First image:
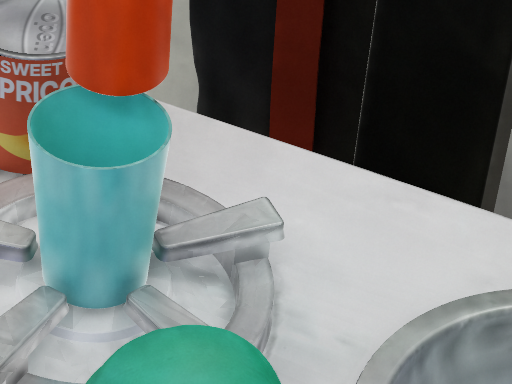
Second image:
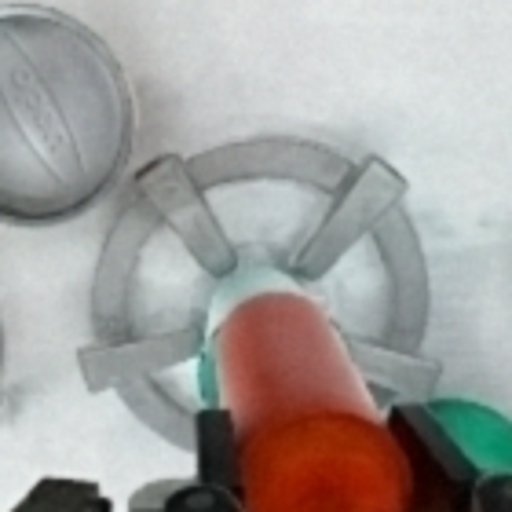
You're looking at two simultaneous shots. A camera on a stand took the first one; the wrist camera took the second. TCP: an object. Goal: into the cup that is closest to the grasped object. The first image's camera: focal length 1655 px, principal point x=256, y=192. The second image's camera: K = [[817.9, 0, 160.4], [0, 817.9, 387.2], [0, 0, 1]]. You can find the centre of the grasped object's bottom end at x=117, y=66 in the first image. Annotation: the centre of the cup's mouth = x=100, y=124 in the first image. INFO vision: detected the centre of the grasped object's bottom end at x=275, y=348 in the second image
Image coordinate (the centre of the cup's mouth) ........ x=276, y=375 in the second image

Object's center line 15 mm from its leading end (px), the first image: x=118, y=29
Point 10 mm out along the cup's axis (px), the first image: x=100, y=100
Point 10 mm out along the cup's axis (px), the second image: x=279, y=387
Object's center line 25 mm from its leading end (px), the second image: x=285, y=380
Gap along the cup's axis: 15 mm
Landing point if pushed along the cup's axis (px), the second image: x=270, y=333
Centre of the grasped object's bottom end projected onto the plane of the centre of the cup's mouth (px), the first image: x=115, y=102

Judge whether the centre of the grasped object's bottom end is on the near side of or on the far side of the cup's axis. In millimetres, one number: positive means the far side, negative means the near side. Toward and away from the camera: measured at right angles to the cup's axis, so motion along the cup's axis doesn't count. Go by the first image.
13

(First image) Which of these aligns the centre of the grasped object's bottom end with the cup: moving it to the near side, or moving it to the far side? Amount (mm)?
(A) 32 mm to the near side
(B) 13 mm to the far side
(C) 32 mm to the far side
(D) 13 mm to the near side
D

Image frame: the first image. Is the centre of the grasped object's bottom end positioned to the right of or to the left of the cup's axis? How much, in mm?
5 mm right

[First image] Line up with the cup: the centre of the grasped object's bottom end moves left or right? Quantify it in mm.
5 mm left

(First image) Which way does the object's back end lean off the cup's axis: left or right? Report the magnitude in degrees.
0°
